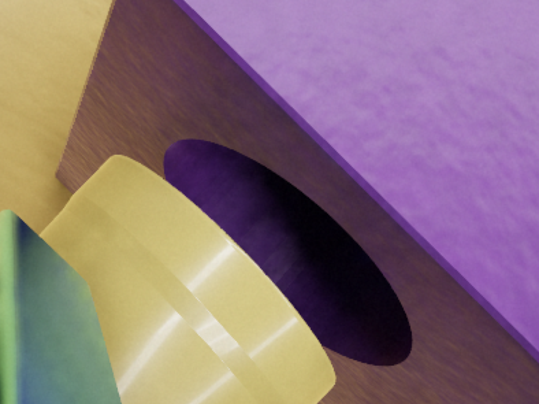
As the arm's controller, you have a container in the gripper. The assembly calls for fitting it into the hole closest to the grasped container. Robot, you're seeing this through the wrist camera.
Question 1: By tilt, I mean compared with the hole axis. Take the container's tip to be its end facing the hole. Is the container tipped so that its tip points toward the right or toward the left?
Its tip points toward the right.

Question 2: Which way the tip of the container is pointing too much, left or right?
It points too much to the right.

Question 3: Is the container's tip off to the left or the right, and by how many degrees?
The right, 2.8°

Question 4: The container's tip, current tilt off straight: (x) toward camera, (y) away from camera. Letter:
x

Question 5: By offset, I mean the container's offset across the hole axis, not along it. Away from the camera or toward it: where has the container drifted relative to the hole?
Toward it

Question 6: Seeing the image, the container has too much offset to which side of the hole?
The left
